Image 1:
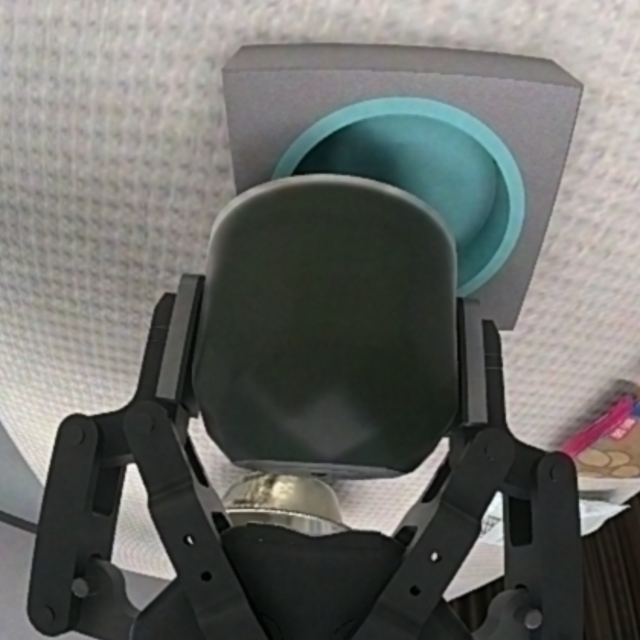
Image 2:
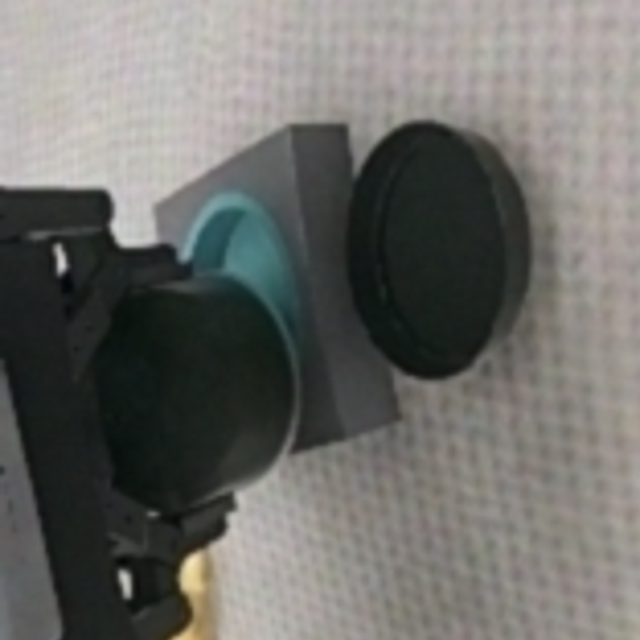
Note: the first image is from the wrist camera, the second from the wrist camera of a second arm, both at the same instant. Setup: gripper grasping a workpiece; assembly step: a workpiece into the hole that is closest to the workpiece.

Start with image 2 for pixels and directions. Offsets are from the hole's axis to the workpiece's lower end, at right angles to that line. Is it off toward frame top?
No

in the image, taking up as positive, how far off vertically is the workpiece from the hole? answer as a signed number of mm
-20.8 mm

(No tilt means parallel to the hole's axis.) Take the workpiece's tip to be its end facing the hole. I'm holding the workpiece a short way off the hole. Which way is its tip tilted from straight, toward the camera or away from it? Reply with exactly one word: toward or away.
away

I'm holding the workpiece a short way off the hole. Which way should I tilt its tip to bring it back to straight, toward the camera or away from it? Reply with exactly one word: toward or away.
toward

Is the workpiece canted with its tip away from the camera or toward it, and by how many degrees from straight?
Tip away from the camera, 20°

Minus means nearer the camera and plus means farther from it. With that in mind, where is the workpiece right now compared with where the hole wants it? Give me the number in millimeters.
-3.8 mm
